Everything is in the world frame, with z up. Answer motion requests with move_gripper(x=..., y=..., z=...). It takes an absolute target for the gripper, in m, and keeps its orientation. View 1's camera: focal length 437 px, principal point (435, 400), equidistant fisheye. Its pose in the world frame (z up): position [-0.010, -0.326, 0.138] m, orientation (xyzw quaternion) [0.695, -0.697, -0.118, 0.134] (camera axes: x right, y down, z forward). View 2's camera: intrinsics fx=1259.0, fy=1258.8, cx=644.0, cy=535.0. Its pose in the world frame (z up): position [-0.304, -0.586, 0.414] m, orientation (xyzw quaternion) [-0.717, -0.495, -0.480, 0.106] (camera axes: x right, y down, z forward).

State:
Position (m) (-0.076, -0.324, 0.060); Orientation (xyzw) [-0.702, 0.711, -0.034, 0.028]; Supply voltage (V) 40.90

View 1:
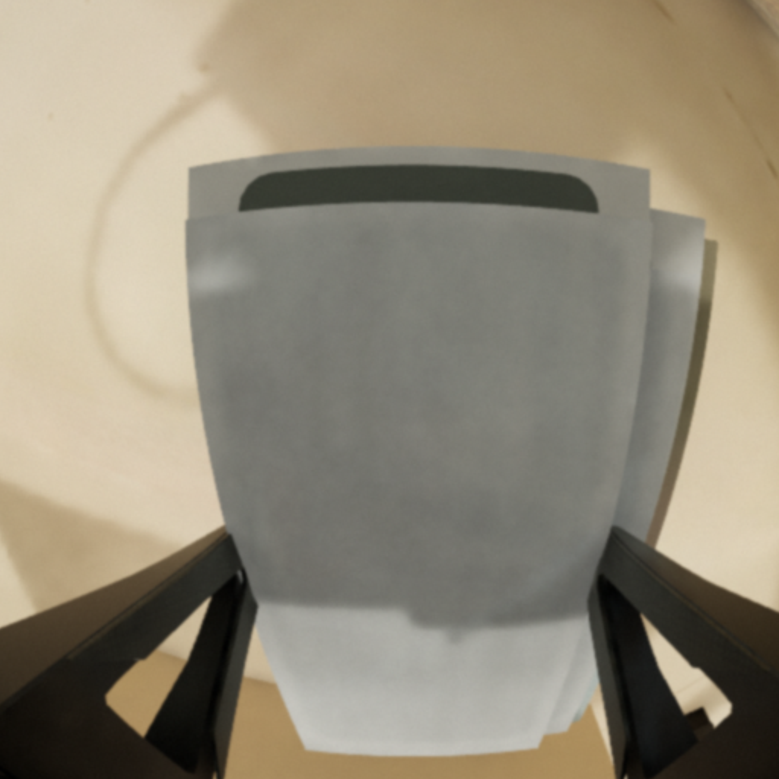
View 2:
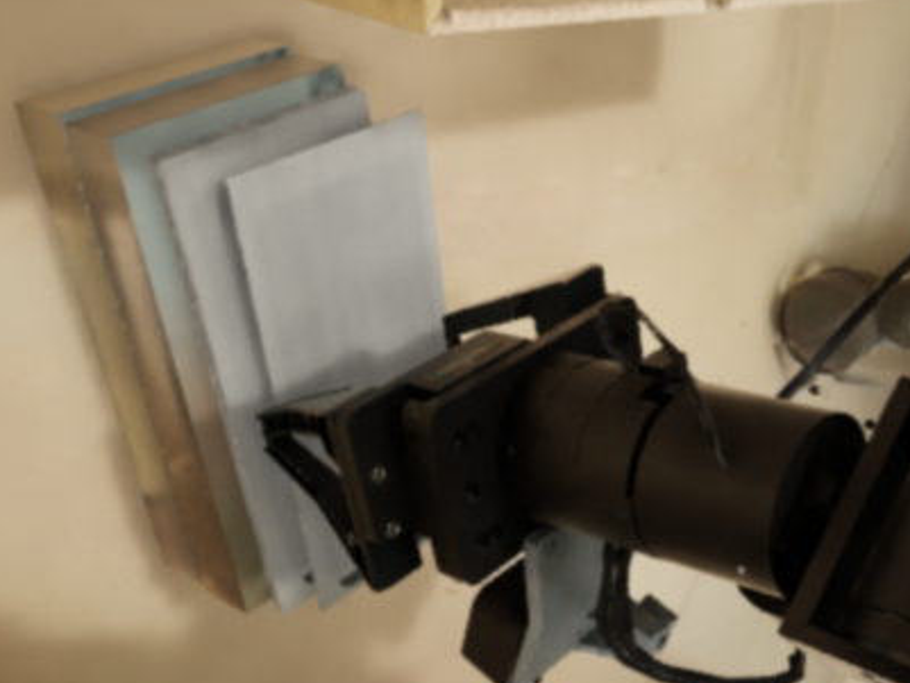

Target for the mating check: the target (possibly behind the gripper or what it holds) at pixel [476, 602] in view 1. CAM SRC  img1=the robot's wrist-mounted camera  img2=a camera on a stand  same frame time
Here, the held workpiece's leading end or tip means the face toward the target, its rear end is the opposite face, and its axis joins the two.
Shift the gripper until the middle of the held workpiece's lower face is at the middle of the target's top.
move_gripper(x=-0.087, y=-0.338, z=0.055)
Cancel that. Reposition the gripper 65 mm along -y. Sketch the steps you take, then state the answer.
Now at (-0.076, -0.324, 0.060)
Move by (0.000, -0.065, 0.000)
x: -0.076 + 0.000 = -0.076
y: -0.324 - 0.065 = -0.389
z: 0.060 + 0.000 = 0.060
Answer: move_gripper(x=-0.076, y=-0.389, z=0.060)
